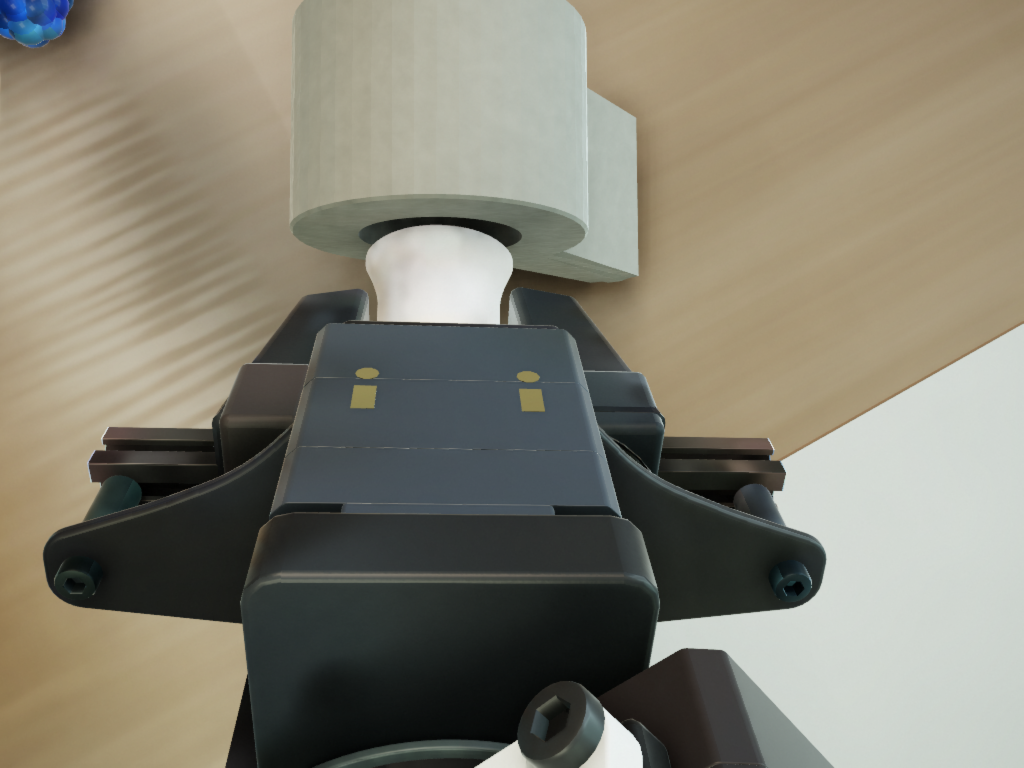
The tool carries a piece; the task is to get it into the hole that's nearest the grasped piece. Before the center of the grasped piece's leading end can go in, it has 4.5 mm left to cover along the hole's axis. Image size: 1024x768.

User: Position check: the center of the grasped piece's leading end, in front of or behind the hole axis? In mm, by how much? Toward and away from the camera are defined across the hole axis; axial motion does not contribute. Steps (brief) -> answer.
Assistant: Leading end at [439, 262], hole at [440, 237]
Gap along the axis ≈ 4.5 mm
Pushed straight in, it lands at [439, 239]
Its miss has a component of 2.9 px away from the viewer
Scale that way ≈ 1.13 px/mm
Offset = 2.9 / 1.13 = 2.6 mm
=> 2.6 mm behind

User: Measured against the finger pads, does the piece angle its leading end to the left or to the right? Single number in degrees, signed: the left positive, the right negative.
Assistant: 0

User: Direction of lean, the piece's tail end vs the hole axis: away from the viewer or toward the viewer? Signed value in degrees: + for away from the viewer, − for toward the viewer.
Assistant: -18

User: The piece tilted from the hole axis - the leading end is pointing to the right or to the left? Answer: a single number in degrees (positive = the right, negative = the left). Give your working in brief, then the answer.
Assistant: Leading end at [439, 262]
10 mm back along its center line: [439, 306]
If it were straight, that would be at [439, 311]
The difference has a component of 0.6 px to the left
At about 5.05 px/mm, that's 0.6 / 5.05 = 0.1 mm
Its tail end leans asin(0.1 / 10) = 1° that way, so its leading end points to the right
=> 1

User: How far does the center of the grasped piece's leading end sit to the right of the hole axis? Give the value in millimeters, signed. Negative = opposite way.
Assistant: -0.2

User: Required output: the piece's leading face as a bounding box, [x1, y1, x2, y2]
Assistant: [365, 223, 512, 295]

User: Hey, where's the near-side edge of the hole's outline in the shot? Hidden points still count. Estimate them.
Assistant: [440, 216]

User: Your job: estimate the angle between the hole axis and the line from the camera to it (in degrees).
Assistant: 77

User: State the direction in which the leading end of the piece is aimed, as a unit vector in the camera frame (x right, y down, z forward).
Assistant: [-0.02, -0.93, 0.37]
